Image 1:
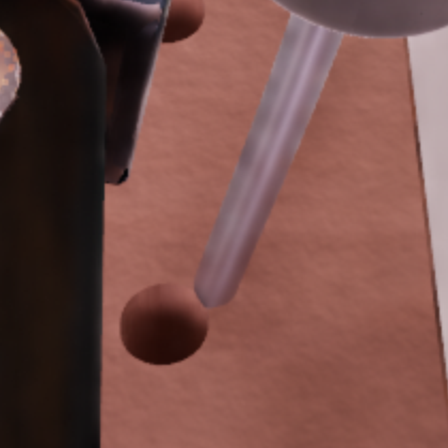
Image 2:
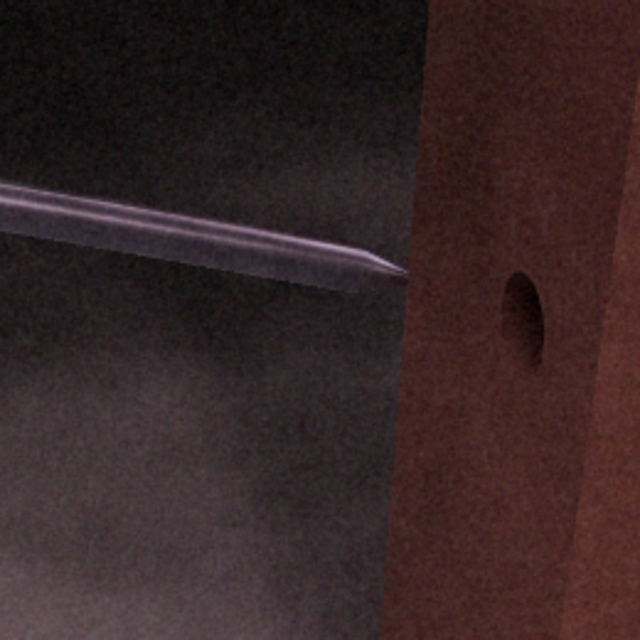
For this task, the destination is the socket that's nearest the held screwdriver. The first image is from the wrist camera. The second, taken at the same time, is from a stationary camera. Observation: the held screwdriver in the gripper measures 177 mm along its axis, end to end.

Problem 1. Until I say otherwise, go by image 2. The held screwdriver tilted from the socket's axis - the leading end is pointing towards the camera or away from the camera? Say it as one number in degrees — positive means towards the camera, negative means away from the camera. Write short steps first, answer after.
If it were straight, the held screwdriver would be seen about 71° from end-on
It's seen about 76° from end-on
Its tail end leans 76 - 71 = 5° away from the camera, so its leading end points towards the camera
Final answer: 5

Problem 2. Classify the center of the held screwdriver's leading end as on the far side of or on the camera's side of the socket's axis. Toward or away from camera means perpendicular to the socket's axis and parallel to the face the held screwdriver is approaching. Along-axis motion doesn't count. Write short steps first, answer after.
Image 2: leading end at x=407, y=276, socket at x=522, y=326
Image 1: leading end at x=208, y=301, socket at x=164, y=323
Let g be the gap along the axis, d the offset away from image 2's camera, and s the offset downward in image 2
s ≈ -5.5 mm
In image 2 it looks 9.3 mm out along the axis: 0.93 g + 0.37 d + 0.01 s = 9.3
In image 1 it looks 4.6 mm across the axis (right is positive): 0.92 d - 0.38 s = 4.6
Solving: g = 9.0 mm, d = 2.7 mm
Final answer: far side
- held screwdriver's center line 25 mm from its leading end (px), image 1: x=250, y=194
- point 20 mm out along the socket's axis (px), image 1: x=152, y=206
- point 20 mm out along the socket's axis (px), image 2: x=298, y=352
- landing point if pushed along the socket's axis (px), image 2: x=505, y=265
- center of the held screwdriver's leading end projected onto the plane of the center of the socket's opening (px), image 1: x=212, y=351

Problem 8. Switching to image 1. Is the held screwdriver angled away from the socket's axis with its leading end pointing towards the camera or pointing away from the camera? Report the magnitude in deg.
13° away

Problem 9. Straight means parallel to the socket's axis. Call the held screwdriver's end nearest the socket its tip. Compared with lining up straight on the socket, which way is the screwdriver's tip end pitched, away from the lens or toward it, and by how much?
Away from the lens, 13°
